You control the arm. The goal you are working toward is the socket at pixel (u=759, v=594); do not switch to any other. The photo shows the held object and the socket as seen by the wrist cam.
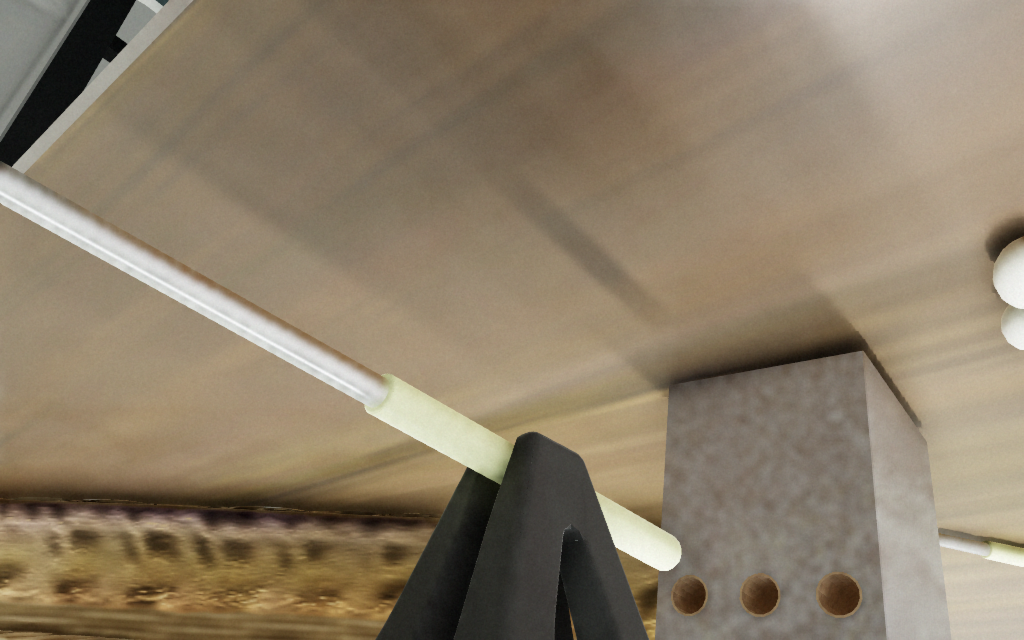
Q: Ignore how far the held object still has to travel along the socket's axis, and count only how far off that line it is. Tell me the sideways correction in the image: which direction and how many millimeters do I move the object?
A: Right, 9 mm
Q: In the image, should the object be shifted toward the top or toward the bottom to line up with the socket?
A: Toward the bottom
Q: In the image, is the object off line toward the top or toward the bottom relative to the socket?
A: Toward the top
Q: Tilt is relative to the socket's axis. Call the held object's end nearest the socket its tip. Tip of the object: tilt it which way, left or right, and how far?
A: 2° to the left
